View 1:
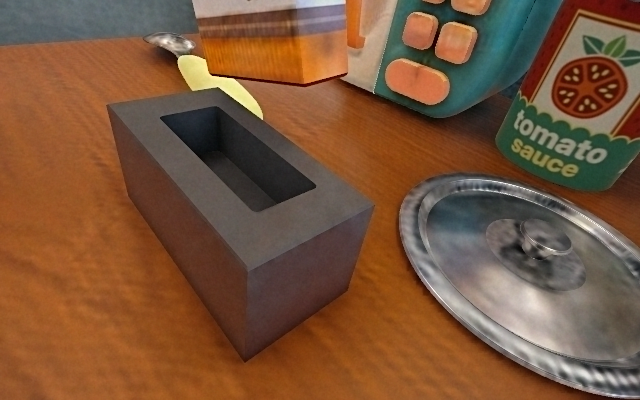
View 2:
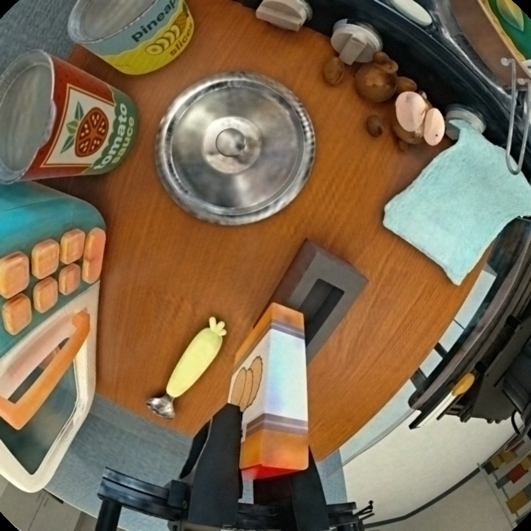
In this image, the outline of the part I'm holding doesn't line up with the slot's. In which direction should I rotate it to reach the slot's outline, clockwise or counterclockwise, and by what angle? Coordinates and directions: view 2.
Clockwise, 2.2°.
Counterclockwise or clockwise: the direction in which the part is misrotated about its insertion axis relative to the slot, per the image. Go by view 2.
counterclockwise
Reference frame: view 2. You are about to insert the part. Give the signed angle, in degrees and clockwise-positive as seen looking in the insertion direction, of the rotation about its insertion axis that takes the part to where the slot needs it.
+2.2°
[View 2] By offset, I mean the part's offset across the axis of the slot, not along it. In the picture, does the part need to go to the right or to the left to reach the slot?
It needs to go to the right.
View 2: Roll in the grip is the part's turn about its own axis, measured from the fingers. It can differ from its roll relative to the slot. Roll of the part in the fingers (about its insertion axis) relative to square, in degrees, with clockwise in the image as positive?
-3.4°
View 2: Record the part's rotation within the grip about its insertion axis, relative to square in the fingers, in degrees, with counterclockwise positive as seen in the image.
+3.4°
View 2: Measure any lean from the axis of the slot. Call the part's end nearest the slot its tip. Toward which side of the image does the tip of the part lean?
Right
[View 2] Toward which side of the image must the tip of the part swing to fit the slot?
Left
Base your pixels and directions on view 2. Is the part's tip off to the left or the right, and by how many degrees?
The right, 7.7°
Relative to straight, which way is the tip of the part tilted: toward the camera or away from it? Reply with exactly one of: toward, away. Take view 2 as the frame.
toward
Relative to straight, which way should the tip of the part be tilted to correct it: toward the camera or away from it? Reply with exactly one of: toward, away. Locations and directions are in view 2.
away
